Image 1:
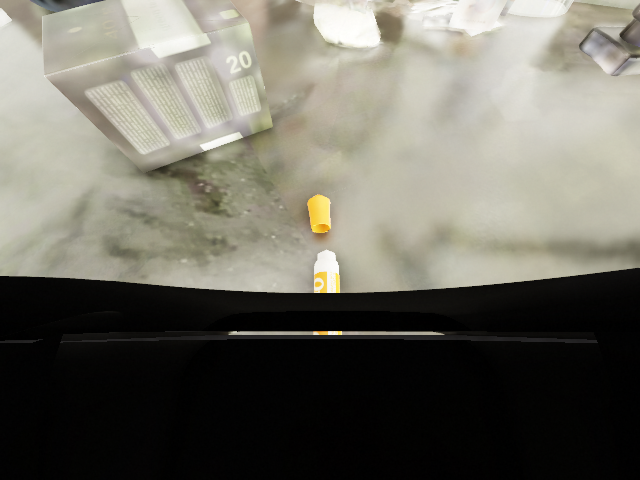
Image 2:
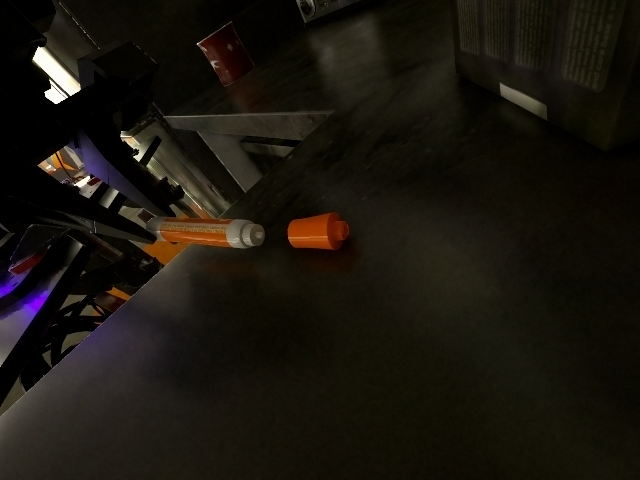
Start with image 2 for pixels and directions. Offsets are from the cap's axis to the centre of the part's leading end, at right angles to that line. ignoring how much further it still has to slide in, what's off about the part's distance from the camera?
it's too close
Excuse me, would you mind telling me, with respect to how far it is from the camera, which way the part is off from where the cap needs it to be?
Too near the camera
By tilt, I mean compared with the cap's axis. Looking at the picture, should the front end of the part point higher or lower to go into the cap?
higher
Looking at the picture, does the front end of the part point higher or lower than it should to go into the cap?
lower
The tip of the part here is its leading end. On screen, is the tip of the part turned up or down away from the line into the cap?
down
